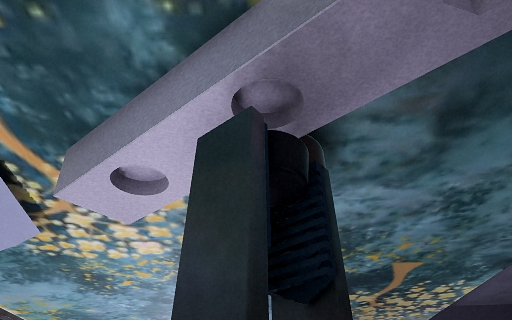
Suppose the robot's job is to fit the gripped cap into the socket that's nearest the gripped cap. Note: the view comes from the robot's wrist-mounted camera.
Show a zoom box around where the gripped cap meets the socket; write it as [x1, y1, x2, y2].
[210, 40, 390, 220]
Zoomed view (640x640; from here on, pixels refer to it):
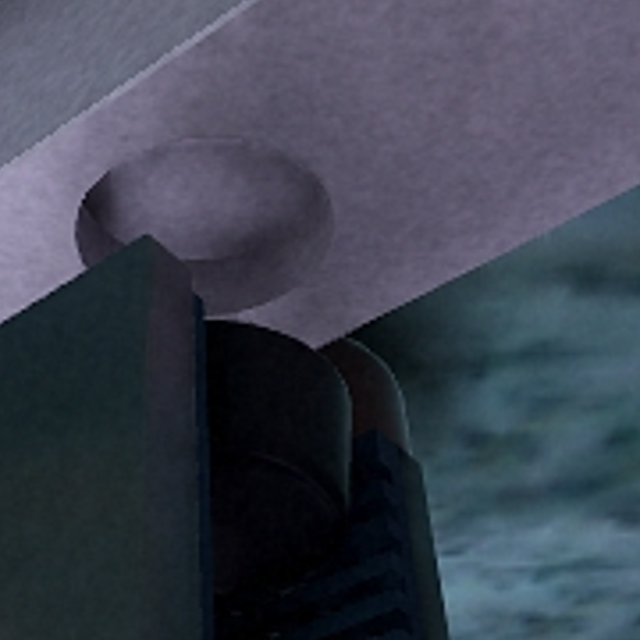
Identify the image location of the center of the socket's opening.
(204, 233)
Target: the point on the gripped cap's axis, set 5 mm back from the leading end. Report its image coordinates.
(211, 447)
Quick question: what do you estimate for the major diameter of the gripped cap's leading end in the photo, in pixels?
273
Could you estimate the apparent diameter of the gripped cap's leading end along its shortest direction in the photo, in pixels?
161
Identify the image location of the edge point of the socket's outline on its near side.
(199, 137)
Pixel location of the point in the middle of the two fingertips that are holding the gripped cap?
(200, 419)
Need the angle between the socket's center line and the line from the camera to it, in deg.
47.3
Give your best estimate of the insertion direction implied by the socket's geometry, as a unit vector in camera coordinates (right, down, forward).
[-0.03, -0.82, 0.57]
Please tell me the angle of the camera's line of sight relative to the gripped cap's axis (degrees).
53.8
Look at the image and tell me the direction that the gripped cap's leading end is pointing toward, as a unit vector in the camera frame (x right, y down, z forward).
[0.06, -0.82, 0.58]
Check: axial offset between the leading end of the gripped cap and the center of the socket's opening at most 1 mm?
No
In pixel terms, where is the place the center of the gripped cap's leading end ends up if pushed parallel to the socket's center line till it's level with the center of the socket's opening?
(203, 247)
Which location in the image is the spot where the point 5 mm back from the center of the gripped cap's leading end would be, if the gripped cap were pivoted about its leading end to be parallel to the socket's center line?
(215, 447)
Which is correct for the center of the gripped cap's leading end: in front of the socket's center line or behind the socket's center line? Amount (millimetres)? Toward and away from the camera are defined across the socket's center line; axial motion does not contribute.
2 mm behind
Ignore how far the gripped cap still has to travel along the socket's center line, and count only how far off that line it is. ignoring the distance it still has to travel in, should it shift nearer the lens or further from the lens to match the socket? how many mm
nearer the lens, 2 mm
